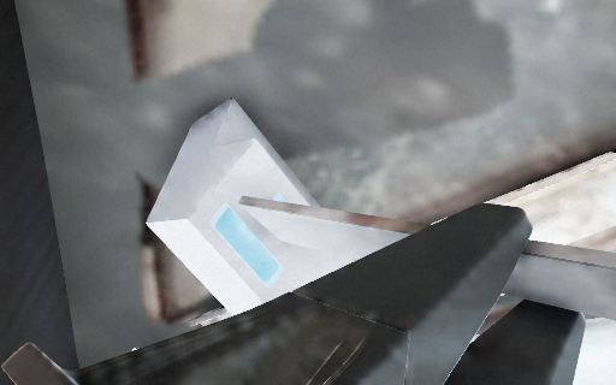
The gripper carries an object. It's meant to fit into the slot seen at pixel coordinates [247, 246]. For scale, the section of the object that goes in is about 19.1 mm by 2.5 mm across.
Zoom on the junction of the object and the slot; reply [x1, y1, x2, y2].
[150, 65, 470, 385]
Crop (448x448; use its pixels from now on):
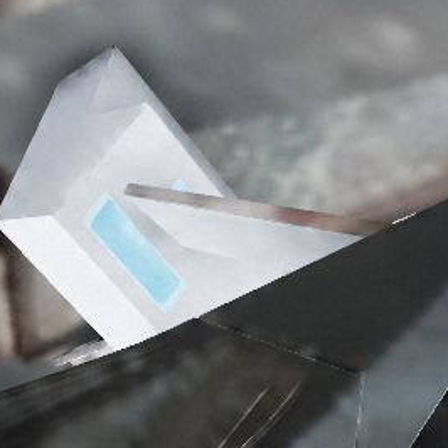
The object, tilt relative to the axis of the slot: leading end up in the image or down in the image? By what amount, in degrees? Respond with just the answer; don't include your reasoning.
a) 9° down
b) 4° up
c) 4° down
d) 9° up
d
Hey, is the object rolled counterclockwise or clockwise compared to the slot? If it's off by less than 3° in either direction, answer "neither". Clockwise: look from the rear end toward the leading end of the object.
Counterclockwise
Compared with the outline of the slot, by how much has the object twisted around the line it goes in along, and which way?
Anticlockwise, 11°.
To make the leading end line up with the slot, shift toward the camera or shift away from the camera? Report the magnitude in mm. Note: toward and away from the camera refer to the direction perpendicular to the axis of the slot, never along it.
0.2 mm away
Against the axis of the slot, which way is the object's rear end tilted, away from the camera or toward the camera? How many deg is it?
3° toward
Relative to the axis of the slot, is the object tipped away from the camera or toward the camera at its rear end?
Toward
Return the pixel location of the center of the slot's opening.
(136, 254)
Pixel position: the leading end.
(154, 215)
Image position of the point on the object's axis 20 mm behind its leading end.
(215, 228)
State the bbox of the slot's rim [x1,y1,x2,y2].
[88, 198, 181, 307]
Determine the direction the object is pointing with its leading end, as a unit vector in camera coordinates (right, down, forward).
[-0.59, -0.08, 0.80]
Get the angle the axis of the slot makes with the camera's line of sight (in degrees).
34
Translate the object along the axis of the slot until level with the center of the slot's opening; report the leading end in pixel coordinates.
(133, 217)
